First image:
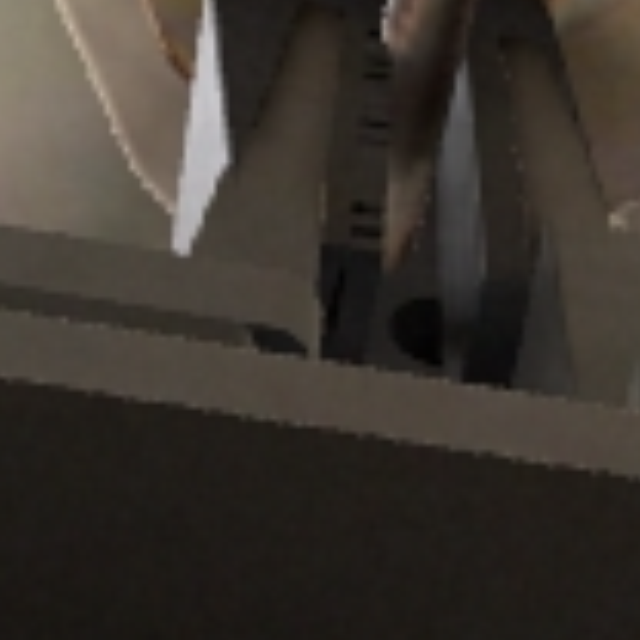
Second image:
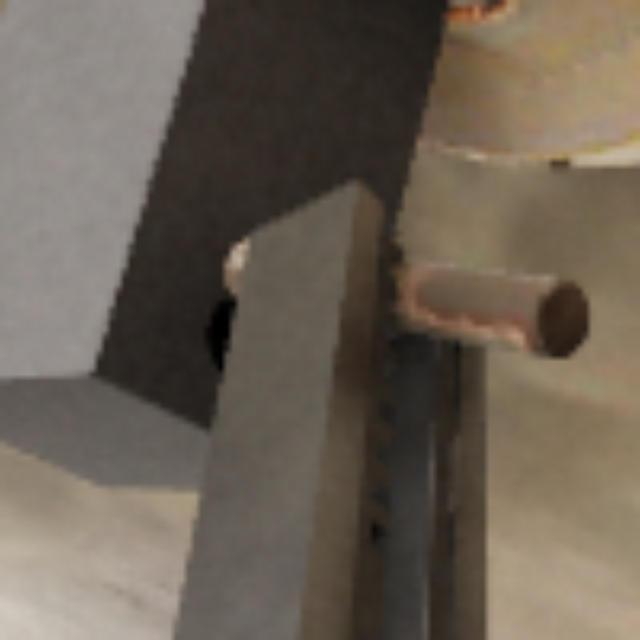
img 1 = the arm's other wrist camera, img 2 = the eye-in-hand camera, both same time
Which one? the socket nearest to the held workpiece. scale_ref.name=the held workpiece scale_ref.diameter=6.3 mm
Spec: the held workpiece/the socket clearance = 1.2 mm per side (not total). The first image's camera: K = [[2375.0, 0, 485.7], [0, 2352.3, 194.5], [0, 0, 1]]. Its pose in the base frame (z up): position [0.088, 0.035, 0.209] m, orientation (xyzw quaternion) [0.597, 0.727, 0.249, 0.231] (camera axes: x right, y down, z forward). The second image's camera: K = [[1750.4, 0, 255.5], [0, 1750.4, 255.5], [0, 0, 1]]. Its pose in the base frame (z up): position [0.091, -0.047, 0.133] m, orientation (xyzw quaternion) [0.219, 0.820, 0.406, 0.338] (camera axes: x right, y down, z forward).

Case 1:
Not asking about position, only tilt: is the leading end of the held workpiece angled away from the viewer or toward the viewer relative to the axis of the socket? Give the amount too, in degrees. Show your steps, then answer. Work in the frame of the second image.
Leading end at (249, 270)
30 mm back along its center line: (452, 302)
If it were straight, that would be at (481, 243)
The difference has a component of 28.8 px toward the viewer
At about 7.55 px/mm, that's 28.8 / 7.55 = 3.8 mm
Its tail end leans asin(3.8 / 30) = 7° that way, so its leading end points away from the viewer
Answer: Away, 7°

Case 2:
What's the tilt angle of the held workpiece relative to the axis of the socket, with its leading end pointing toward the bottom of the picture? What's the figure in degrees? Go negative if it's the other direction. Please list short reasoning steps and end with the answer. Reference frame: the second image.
Leading end at (249, 270)
30 mm back along its center line: (452, 302)
If it were straight, that would be at (481, 243)
The difference has a component of 56.1 px toward the bottom of the picture
At about 11.58 px/mm, that's 56.1 / 11.58 = 4.8 mm
Its tail end leans asin(4.8 / 30) = 9° that way, so its leading end points toward the top of the picture
Answer: -9

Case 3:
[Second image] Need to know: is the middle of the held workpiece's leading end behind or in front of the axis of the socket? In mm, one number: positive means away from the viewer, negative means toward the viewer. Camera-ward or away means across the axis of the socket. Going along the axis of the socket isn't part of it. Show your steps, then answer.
The second image: leading end at (249, 270), socket at (238, 338)
The first image: leading end at (378, 242), socket at (440, 331)
Let g be the gap along the axis, d the offset away from the second image's camera, and s the offset downward in the second image
s ≈ -6.7 mm
In the second image it looks 1.6 mm out along the axis: 0.67 g + 0.74 d + 0.02 s = 1.6
In the first image it looks -6.8 mm across the axis (right is positive): 0.72 d + 0.7 s = -6.8
Solving: g = 5.8 mm, d = -2.9 mm
Answer: -2.9
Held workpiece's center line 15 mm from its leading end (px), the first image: (403, 131)
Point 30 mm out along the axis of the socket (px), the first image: (505, 53)
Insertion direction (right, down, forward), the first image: [-0.18, 0.75, 0.63]
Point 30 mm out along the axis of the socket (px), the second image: (459, 321)
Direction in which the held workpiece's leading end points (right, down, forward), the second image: [-0.58, -0.08, 0.81]
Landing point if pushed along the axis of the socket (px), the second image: (210, 275)
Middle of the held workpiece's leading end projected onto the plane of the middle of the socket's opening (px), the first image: (367, 292)
